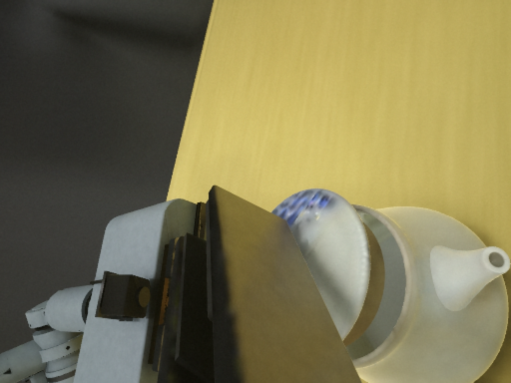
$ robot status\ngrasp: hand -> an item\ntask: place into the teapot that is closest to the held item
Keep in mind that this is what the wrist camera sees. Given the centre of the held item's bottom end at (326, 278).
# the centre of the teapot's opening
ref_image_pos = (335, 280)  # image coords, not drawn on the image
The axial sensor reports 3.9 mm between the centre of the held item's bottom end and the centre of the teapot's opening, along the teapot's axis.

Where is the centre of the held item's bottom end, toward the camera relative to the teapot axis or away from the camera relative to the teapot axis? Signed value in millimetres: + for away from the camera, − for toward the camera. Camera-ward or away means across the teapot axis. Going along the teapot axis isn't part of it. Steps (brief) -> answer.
Leading end at (326, 278), teapot at (335, 280)
Gap along the axis ≈ 3.9 mm
Pushed straight in, it lands at (333, 279)
Its miss has a component of 2.0 px away from the camera
Scale that way ≈ 2.05 px/mm
Offset = 2.0 / 2.05 = 1.0 mm
Answer: +1.0
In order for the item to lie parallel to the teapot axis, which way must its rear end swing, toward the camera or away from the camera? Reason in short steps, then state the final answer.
If it were straight, the item would be seen about 40° from end-on
It's seen about 44° from end-on
Its rear end leans 44 - 40 = 4° away from the camera, so its leading end points toward the camera
Answer: toward
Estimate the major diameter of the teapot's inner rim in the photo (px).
152 px
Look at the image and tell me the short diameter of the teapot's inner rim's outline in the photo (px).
120 px
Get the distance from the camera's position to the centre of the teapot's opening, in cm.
15.4 cm
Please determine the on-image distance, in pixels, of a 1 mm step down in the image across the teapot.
2.6
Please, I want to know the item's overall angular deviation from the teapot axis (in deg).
4°
